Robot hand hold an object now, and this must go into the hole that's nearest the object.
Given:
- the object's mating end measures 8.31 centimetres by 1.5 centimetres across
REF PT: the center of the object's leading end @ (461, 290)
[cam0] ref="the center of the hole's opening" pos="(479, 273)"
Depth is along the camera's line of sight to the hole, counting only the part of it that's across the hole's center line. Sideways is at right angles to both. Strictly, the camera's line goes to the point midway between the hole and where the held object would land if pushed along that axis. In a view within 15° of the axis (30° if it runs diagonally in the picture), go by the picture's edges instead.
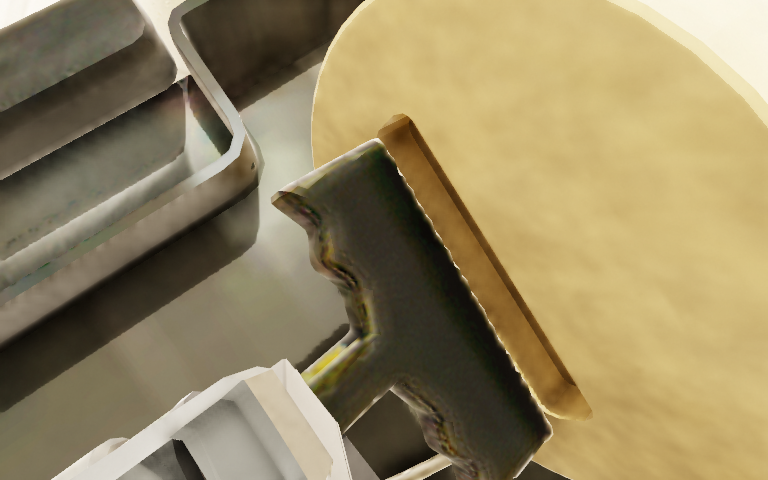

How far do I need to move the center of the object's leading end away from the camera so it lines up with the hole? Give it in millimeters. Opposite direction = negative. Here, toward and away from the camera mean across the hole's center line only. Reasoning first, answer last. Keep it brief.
Leading end at (461, 290), hole at (479, 273)
Gap along the axis ≈ 5.3 mm
Pushed straight in, it lands at (475, 278)
Its miss has a component of 6.6 px away from the camera
Scale that way ≈ 2.46 px/mm
Offset = 6.6 / 2.46 = 2.7 mm
So: -2.7

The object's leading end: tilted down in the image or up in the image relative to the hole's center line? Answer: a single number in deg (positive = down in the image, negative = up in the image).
-1

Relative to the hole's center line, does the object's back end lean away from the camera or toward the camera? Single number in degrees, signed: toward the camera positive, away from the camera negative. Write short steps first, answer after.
If it were straight, the object would be seen about 56° from end-on
It's seen about 61° from end-on
Its back end leans 61 - 56 = 5° away from the camera, so its leading end points toward the camera
So: -5

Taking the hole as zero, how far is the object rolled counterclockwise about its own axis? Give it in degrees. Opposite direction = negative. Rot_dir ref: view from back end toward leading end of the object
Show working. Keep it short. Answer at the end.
Across its leading end, its midline runs from (372, 140) to (542, 424)
Matched to the hole, that would run from (365, 146) to (553, 428)
So it's rolled about 6° clockwise
So: -6

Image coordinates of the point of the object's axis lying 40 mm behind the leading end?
(331, 401)

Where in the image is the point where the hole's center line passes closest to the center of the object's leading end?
(466, 285)
